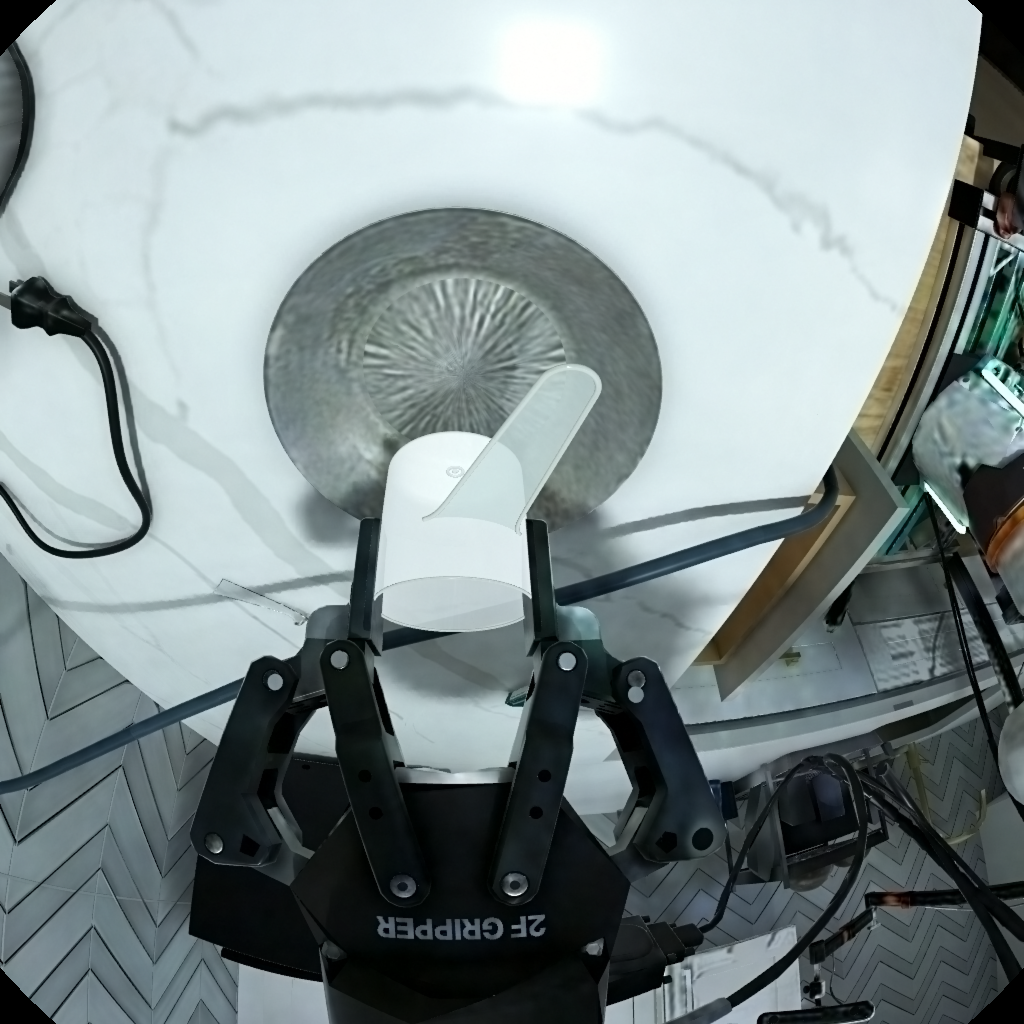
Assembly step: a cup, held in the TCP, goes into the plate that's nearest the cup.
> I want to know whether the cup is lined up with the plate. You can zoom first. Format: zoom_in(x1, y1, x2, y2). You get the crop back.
zoom_in(220, 0, 840, 620)
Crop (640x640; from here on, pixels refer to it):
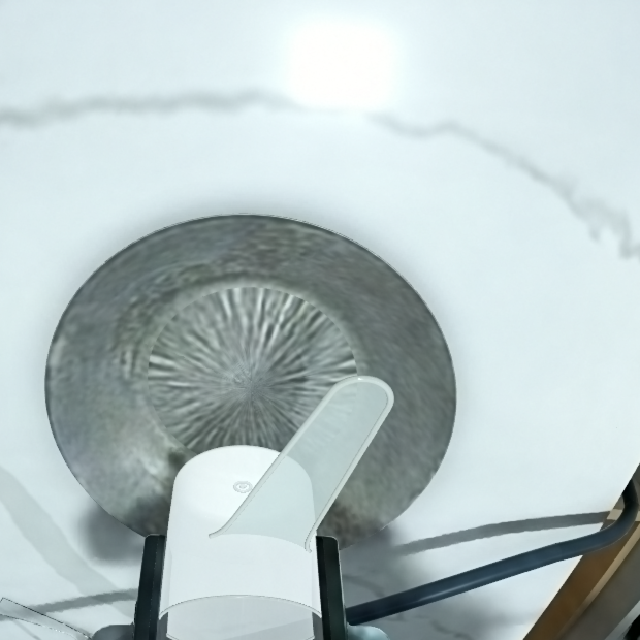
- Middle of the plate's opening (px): (245, 428)
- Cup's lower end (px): (242, 485)
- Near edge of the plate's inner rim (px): (277, 219)
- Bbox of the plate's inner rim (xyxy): [48, 219, 453, 561]
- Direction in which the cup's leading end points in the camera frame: [-0.05, -0.86, 0.51]
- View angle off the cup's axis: 54°
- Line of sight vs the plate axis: 35°
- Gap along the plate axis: 6.8 mm
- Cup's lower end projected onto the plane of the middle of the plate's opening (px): (244, 472)
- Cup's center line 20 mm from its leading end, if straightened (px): (237, 530)
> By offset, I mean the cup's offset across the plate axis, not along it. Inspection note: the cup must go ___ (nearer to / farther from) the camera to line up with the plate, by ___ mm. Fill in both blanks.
Nearer to, 17.9 mm
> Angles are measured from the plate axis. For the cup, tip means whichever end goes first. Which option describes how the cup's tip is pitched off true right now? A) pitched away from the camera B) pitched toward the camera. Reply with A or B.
B
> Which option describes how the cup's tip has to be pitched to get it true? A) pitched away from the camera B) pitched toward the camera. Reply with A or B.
A
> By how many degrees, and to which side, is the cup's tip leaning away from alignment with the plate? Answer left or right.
5 degrees, left
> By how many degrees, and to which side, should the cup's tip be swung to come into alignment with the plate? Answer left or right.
5 degrees, right
